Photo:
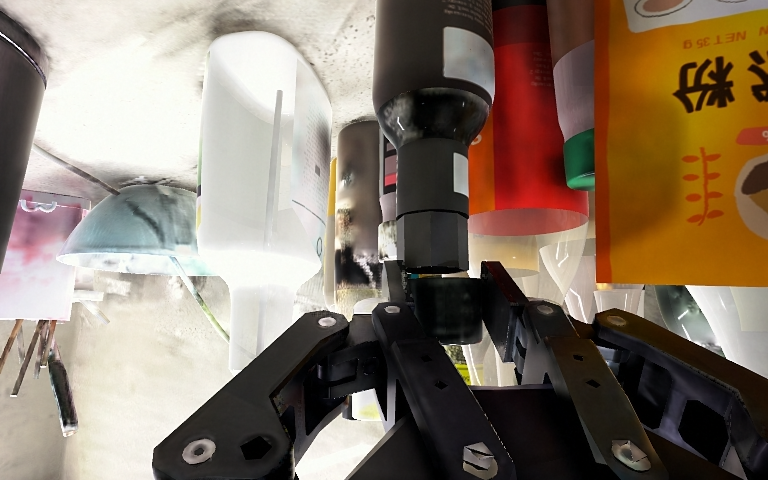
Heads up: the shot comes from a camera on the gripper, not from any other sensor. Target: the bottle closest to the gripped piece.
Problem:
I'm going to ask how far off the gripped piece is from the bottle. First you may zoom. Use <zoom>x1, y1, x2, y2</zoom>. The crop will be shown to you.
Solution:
<zoom>380, 240, 520, 380</zoom>
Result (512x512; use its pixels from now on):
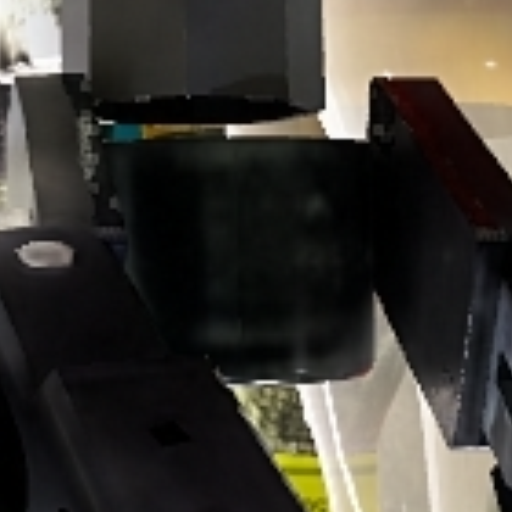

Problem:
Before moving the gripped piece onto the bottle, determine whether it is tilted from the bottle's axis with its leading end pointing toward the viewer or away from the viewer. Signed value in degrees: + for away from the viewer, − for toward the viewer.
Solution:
-4

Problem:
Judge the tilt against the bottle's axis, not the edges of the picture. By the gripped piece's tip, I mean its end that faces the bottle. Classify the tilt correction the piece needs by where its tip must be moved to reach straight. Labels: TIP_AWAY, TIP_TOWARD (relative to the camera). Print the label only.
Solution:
TIP_AWAY

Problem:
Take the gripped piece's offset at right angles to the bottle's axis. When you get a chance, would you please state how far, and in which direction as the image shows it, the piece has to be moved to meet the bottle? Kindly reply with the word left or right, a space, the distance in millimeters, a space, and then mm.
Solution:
left 2.4 mm

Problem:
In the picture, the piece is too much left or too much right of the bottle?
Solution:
Too much right

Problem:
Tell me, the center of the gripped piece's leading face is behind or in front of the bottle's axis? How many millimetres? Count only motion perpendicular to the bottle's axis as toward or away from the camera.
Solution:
Hard to tell from this view: somewhere between 4.0 mm in front and 10.0 mm behind. A closer look or another angle would help.

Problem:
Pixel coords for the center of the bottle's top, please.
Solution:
x=191, y=112

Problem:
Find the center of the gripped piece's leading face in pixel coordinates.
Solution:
x=214, y=143

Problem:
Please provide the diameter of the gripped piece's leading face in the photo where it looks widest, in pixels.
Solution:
309

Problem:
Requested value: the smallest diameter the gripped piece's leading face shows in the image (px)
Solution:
12

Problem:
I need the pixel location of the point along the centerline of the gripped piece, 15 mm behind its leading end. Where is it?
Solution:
x=218, y=283

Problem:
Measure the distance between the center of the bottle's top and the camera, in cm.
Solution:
17.7 cm

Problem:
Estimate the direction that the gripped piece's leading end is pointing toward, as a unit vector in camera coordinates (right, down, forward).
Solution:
[-0.01, -0.99, 0.13]

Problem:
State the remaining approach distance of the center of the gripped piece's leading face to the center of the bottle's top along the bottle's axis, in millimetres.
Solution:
3.4 mm

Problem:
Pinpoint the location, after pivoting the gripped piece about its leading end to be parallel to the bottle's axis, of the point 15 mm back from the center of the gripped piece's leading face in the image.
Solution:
x=216, y=284

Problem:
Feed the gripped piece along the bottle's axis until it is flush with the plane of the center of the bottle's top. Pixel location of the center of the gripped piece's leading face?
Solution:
x=213, y=111
